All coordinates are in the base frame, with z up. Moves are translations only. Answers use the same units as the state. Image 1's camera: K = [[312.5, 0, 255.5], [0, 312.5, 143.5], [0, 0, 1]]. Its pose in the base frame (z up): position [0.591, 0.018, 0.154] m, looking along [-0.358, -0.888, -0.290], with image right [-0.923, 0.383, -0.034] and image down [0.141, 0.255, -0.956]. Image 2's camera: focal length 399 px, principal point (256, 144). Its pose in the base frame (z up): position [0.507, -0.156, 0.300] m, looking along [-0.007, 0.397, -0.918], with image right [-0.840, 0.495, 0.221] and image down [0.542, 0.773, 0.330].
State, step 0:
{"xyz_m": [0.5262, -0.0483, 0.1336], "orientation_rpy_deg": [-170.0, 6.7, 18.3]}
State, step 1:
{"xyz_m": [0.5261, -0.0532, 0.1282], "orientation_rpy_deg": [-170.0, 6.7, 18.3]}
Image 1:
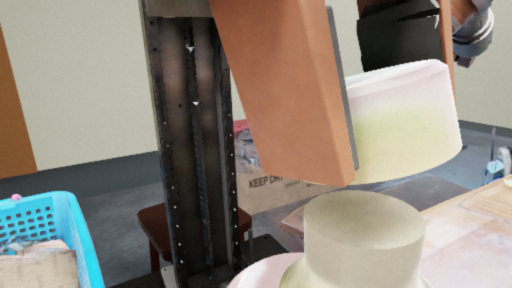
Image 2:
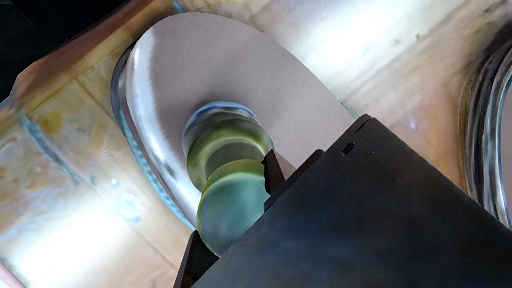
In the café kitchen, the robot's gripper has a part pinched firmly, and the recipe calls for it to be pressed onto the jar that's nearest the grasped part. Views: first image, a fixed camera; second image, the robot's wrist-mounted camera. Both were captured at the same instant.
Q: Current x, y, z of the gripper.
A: [0.5261, -0.0532, 0.1282]
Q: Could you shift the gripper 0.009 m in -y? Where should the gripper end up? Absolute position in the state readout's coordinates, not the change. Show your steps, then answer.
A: Now at [0.5261, -0.0532, 0.1282]
Move by [0.0000, -0.0090, 0.0000]
x: 0.5261 + 0.0000 = 0.5261
y: -0.0532 - 0.0090 = -0.0622
z: 0.1282 + 0.0000 = 0.1282
Final answer: [0.5261, -0.0622, 0.1282]
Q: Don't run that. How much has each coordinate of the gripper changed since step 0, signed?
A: [-0.0001, -0.0049, -0.0054]
